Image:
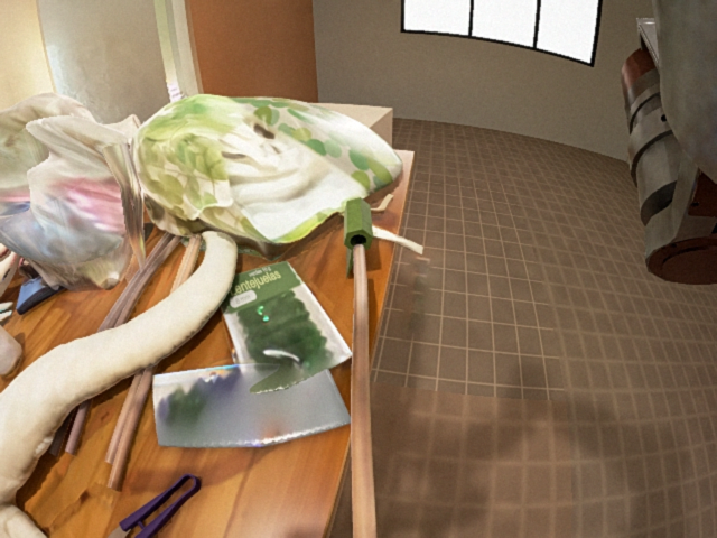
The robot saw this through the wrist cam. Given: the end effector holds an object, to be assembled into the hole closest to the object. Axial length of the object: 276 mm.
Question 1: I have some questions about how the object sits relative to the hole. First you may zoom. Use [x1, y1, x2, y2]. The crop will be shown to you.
[300, 200, 420, 320]
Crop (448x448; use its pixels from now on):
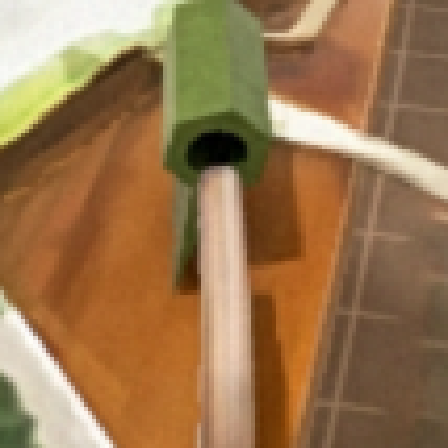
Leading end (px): [219, 182]
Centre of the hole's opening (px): [217, 154]
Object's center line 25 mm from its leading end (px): [221, 250]
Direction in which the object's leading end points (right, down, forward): [-0.02, -0.59, 0.81]
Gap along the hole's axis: 13.5 mm
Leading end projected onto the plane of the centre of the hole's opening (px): [217, 144]

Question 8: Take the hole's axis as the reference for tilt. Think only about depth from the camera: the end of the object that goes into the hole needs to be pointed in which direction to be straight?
Toward the camera

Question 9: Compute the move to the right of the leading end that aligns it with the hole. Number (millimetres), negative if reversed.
-0.1

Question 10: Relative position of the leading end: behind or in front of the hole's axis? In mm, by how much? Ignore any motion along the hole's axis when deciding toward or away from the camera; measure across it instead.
2.9 mm in front
